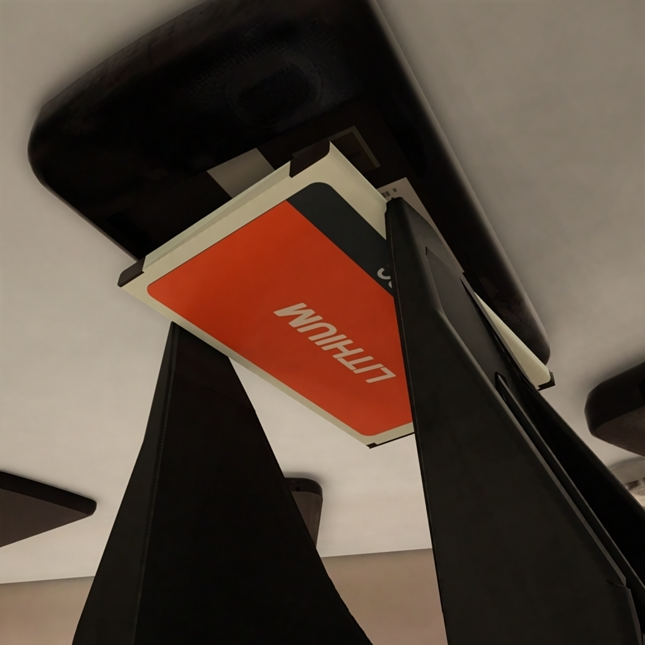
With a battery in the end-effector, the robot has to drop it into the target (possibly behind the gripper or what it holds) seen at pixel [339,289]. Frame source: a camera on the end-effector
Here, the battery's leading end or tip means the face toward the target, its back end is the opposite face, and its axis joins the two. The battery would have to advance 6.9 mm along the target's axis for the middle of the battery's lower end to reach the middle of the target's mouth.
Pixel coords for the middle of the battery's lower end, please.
(354, 326)
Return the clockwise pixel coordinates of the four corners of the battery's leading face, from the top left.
(120, 272), (327, 135), (552, 371), (369, 436)
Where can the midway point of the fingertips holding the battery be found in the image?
(316, 293)
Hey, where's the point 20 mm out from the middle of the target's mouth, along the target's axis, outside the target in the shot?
(343, 366)
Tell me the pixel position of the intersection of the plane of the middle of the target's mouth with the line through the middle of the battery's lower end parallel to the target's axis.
(352, 301)
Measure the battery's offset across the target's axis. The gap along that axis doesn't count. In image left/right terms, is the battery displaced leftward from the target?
No
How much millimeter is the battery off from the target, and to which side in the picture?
2.7 mm to the right
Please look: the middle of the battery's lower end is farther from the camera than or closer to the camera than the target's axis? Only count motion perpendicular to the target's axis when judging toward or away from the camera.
Farther
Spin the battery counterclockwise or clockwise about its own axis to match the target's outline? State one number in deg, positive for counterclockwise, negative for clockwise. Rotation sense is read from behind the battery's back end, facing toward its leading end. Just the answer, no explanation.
-10.3
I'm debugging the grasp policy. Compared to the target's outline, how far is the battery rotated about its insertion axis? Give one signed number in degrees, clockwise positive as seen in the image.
-10.3°
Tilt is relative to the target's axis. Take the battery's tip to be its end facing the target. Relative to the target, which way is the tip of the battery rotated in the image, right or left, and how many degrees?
Right, 3.0 degrees
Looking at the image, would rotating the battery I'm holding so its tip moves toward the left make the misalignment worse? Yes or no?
No
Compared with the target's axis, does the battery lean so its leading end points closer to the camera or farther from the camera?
Farther
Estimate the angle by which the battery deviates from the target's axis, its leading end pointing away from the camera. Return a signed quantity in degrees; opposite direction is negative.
+4.1
